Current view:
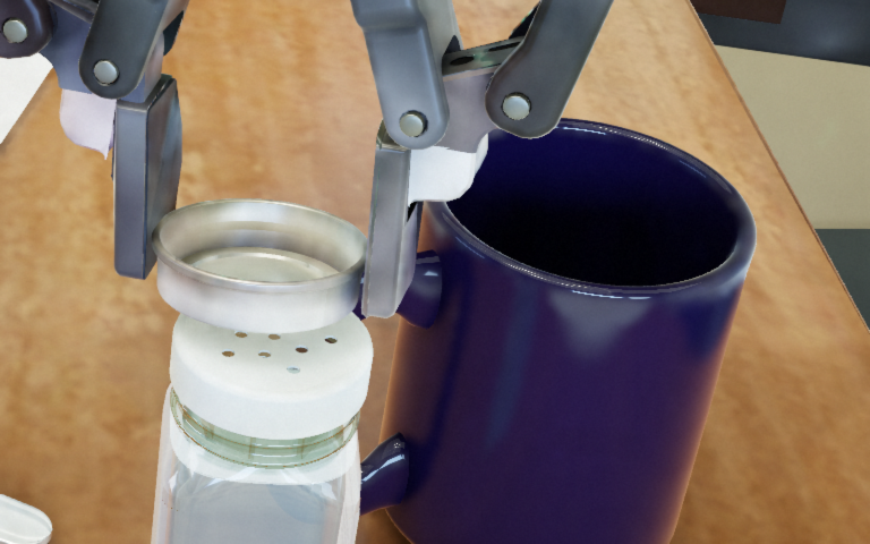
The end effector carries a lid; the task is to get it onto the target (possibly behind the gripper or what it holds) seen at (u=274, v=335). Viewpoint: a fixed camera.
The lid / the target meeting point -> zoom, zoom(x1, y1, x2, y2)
zoom(40, 100, 420, 480)
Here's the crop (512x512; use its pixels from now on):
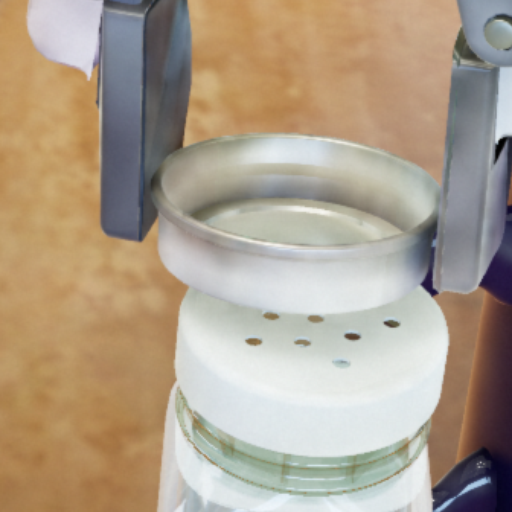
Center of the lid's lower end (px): x=293, y=256
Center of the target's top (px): x=315, y=317
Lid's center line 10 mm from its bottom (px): x=298, y=195
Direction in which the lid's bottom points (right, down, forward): [-0.11, 0.91, 0.39]
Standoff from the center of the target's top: 6 mm
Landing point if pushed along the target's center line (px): x=289, y=290
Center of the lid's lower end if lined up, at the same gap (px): x=319, y=283
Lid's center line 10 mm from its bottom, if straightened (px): x=300, y=201
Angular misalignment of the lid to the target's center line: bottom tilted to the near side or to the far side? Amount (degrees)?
Near side, 10.2°
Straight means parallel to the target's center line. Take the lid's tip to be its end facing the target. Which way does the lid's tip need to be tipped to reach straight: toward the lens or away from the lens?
Away from the lens, by 10.2°.
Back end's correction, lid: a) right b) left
a
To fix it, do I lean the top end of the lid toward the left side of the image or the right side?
Right side
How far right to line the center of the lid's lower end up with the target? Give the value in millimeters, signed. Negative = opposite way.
4
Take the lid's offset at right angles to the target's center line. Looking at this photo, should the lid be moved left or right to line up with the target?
It should be moved right.
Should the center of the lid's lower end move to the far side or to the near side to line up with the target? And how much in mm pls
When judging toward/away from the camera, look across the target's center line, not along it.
Near side, 6 mm
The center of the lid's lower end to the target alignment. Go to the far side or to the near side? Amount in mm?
Near side, 6 mm
